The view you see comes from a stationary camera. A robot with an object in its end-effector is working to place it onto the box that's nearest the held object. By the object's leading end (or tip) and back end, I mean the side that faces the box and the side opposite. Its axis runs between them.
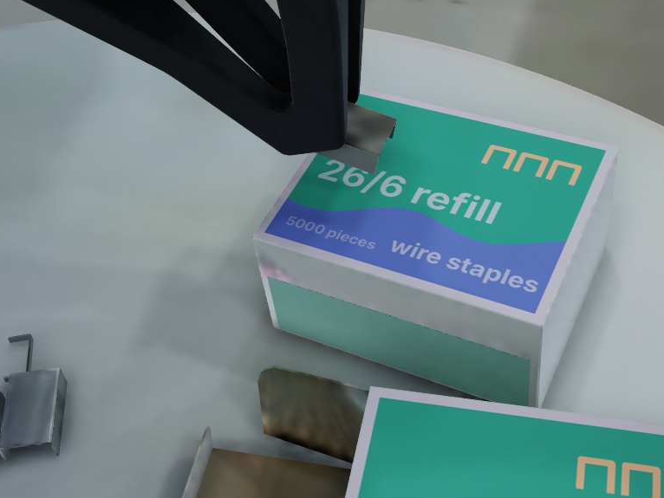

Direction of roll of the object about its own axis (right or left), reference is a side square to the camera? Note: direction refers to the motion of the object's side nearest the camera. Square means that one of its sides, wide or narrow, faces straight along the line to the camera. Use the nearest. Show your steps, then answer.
Across its leading end, its midline runs from [255, 108] to [383, 155]
Square to the camera, that would run from [250, 119] to [387, 143]
So it's rolled about 15° left
So: Left
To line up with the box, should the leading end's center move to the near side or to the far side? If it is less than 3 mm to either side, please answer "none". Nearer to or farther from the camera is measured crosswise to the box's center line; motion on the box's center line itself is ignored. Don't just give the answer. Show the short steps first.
Leading end at [318, 131], box at [436, 191]
Gap along the axis ≈ 15.6 mm
Pushed straight on, it lands at [326, 182]
Its miss has a component of 20.5 px to the far side
Scale that way ≈ 3.19 px/mm
Offset = 20.5 / 3.19 = 6.4 mm
So: Near side
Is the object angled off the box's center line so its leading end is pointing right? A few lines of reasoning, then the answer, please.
Leading end at [318, 131]
10 mm back along its center line: [324, 98]
If it were straight, that would be at [313, 96]
The difference has a component of 11.2 px right
At about 4.78 px/mm, that's 11.2 / 4.78 = 2.3 mm
Its back end leans asin(2.3 / 10) = 13° that way, so its leading end points left
So: No
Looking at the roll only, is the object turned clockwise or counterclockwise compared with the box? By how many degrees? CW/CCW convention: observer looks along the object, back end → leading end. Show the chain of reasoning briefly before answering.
Across its leading end, its midline runs from [255, 108] to [383, 155]
Matched to the box, that would run from [258, 104] to [381, 159]
So it's rolled about 5° counterclockwise
So: Counterclockwise, 5°
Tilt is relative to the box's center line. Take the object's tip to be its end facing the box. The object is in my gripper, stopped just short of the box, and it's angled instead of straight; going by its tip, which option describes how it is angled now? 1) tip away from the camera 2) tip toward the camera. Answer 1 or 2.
1
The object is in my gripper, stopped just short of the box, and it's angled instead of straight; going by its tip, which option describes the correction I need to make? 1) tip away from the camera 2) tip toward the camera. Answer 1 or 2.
2
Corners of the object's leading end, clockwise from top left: [266, 91], [393, 137], [374, 174], [243, 126]
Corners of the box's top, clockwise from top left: [352, 85], [620, 145], [542, 326], [249, 237]
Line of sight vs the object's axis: 45°
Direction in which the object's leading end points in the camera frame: [-0.11, 0.65, 0.76]
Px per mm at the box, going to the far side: 3.3
